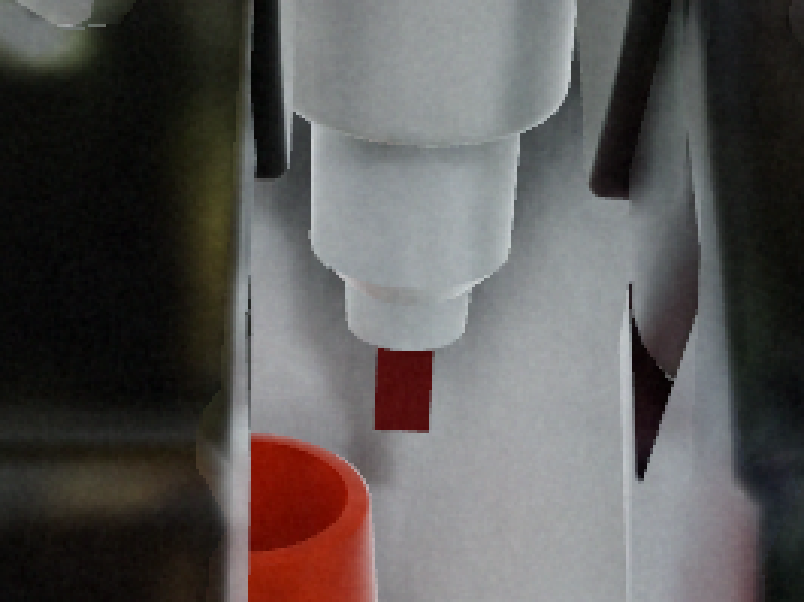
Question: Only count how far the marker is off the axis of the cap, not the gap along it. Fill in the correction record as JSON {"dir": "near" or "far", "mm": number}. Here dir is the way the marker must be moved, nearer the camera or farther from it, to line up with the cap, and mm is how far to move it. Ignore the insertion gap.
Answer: {"dir": "near", "mm": 2}
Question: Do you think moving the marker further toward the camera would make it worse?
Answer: No
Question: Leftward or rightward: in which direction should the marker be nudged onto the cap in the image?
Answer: Leftward
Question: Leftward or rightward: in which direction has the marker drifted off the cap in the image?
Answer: Rightward
